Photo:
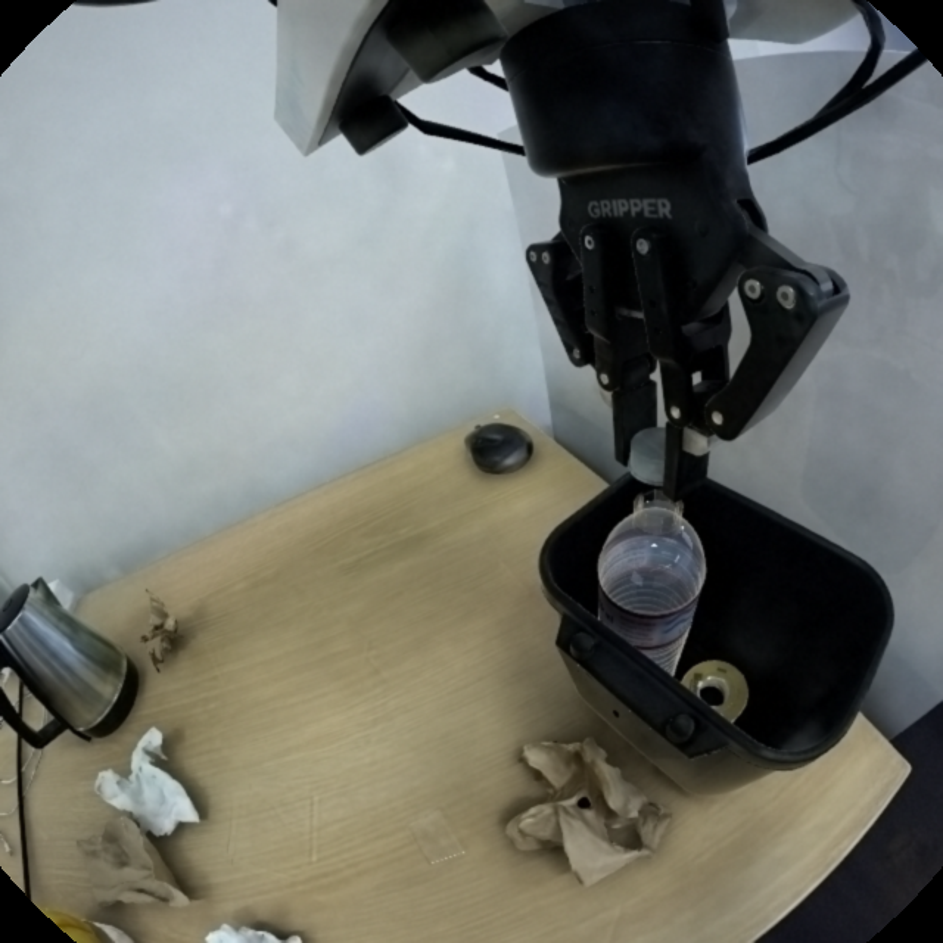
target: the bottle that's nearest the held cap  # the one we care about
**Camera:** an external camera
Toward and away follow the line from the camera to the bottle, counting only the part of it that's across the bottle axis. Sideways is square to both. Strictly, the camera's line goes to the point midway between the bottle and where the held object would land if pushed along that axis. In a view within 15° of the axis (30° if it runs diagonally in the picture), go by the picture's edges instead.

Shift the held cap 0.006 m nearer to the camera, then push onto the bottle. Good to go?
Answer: No. That move goes the wrong way. Shift the held cap 0.006 m further from the camera. Then slide it straight on.

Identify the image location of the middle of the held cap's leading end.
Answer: (660, 465)

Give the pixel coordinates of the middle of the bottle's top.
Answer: (658, 503)

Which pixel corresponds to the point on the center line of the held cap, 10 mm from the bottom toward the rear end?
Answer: (661, 446)

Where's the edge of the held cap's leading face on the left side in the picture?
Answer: (628, 463)

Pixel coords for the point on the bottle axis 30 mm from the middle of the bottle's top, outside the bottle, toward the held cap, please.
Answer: (661, 454)

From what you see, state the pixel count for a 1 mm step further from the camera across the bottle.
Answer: 1.4

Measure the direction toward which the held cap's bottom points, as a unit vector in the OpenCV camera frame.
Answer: [0.21, 0.79, 0.57]

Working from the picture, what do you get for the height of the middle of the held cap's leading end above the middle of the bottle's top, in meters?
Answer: 0.029

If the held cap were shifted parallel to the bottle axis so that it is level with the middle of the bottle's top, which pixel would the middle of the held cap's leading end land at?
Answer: (656, 512)

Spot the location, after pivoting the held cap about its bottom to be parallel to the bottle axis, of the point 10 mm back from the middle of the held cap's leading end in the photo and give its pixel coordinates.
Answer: (661, 446)
